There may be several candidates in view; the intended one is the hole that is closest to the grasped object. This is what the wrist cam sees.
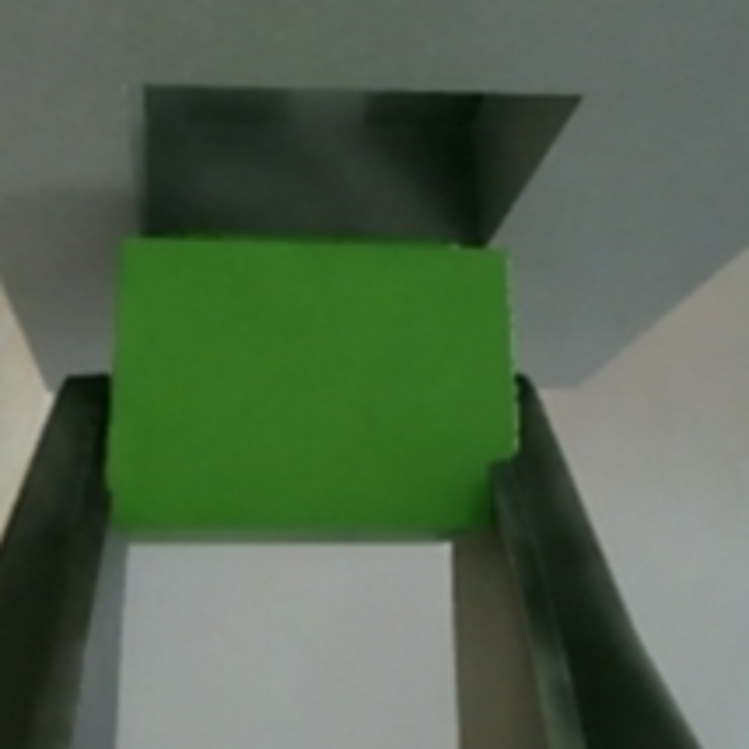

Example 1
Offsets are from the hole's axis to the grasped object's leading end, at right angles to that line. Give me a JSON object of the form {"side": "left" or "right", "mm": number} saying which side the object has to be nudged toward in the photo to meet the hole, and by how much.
{"side": "right", "mm": 3.2}
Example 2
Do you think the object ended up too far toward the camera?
No
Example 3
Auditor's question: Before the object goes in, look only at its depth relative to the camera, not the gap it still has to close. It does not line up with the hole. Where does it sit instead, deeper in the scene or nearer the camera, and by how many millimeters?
Deeper in the scene, 12.8 mm
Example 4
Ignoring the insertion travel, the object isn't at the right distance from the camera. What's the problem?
It's too far from the camera.
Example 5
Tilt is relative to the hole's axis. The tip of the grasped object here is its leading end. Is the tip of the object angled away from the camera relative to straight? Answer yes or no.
no
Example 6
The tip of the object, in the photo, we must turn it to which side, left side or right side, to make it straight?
left
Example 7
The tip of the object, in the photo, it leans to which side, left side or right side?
right
